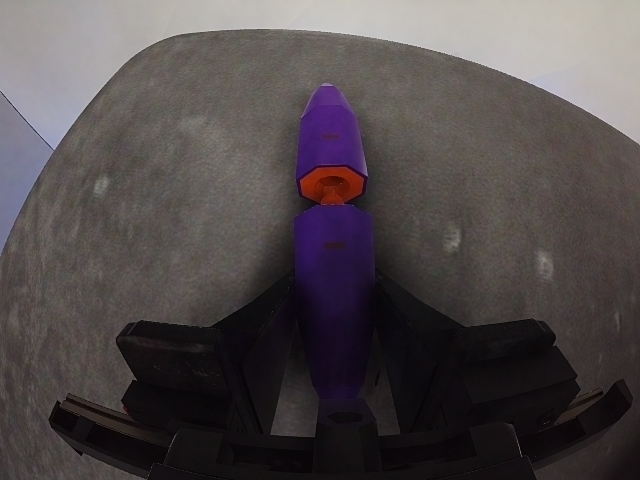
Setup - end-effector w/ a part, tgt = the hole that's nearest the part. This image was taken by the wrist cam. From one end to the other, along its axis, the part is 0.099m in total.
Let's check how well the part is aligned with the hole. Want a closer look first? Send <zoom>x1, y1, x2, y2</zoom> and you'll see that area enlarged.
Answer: <zoom>260, 160, 370, 270</zoom>
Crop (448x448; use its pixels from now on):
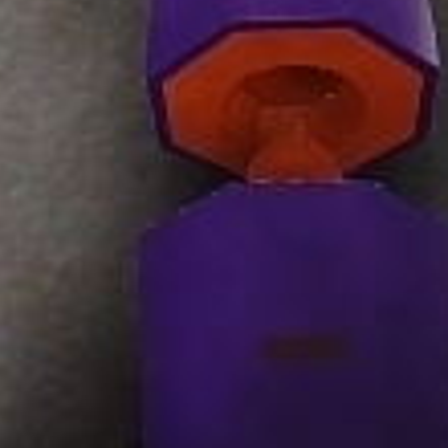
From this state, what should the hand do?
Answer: Move the part 1.6 mm nearer to the camera. Then guide it straight in.
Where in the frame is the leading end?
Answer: (292, 146)
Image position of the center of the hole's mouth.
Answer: (293, 108)
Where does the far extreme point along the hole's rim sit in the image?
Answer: (295, 146)
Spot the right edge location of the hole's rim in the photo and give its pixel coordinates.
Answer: (363, 105)
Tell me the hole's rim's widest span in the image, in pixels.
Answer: 139 px
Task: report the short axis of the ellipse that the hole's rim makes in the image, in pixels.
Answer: 79 px
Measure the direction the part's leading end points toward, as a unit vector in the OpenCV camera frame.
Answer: [-0.02, -0.91, 0.41]
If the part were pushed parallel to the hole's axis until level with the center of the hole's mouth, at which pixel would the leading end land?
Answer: (290, 116)
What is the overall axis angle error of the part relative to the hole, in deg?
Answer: 0 degrees
